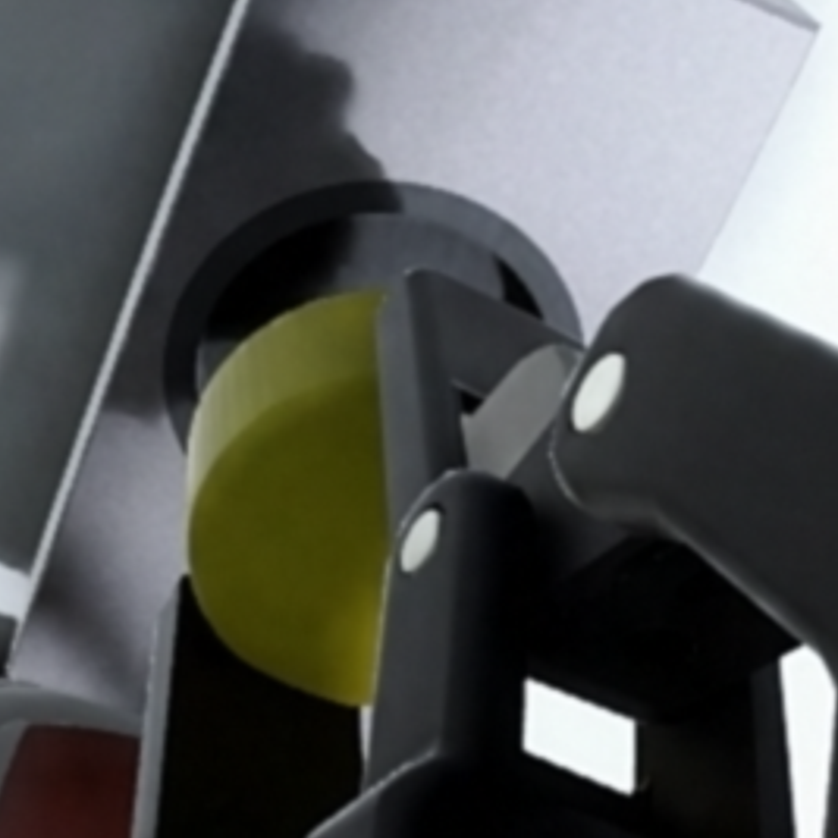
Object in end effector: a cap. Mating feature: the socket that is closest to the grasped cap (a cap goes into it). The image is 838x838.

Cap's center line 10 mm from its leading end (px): (387,515)
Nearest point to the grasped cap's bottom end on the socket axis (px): (387,512)

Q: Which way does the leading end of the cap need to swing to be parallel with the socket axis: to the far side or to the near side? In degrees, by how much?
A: Far side, 2°

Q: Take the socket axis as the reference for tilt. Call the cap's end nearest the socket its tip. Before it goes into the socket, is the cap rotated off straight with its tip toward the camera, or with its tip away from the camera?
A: It's rotated with its tip toward the camera.

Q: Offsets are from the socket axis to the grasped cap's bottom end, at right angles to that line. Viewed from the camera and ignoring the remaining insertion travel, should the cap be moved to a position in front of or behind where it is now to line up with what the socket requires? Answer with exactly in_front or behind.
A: behind

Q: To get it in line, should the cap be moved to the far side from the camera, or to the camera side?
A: To the far side from the camera, 6.5 mm.
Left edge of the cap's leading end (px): (189,477)
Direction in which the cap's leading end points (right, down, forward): [-0.03, -0.49, 0.87]
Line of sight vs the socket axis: 28°
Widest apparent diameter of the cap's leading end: 382 px
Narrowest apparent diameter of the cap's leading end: 320 px
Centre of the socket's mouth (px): (375,379)
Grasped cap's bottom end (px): (380,460)
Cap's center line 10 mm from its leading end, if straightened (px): (385,512)

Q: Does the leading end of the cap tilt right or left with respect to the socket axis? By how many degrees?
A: Left, 1°
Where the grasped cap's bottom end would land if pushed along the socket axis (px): (370,332)
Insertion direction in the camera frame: [-0.01, -0.46, 0.89]
